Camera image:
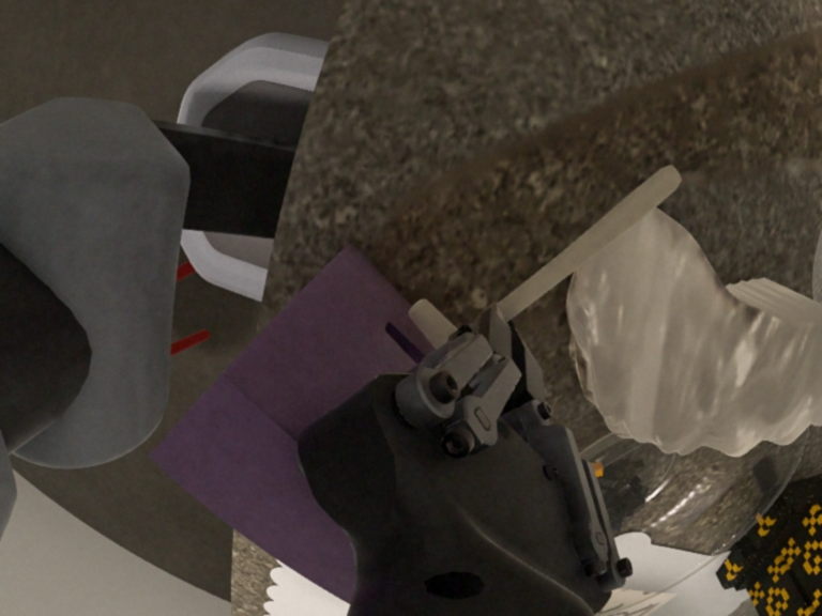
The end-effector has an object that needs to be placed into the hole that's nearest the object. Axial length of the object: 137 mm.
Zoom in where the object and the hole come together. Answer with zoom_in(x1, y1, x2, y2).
zoom_in(200, 50, 700, 550)
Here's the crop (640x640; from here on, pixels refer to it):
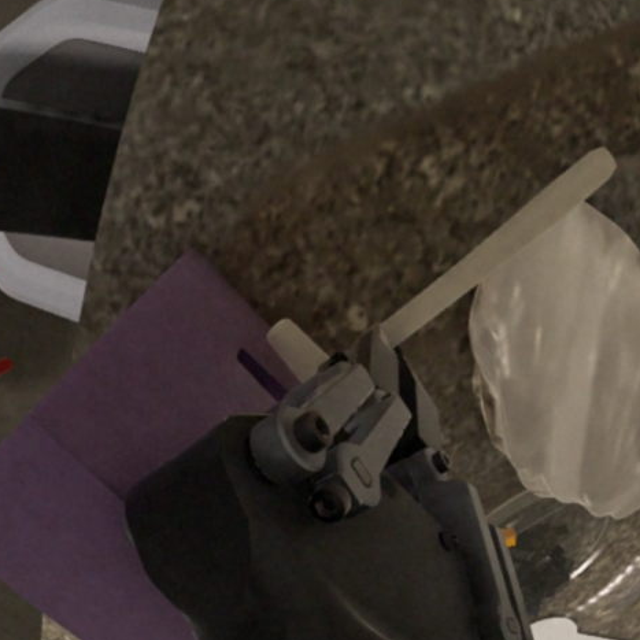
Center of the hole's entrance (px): (293, 407)
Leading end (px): (312, 393)
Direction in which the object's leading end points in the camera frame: [-0.74, 0.60, 0.29]
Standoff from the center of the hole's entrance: 4.9 mm
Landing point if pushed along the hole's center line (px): (301, 401)
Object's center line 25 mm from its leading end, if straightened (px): (366, 351)

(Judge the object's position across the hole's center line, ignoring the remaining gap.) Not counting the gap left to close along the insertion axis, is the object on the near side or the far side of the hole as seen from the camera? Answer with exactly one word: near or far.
far

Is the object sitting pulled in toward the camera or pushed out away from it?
Pushed out away from the camera, 10.7 mm.

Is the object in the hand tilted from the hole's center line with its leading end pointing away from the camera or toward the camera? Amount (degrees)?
1° toward

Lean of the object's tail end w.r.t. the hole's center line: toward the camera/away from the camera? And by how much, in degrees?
1° away

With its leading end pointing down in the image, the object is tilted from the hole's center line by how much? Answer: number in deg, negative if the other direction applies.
-1

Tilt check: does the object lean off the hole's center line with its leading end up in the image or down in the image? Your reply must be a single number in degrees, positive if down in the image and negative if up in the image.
-1
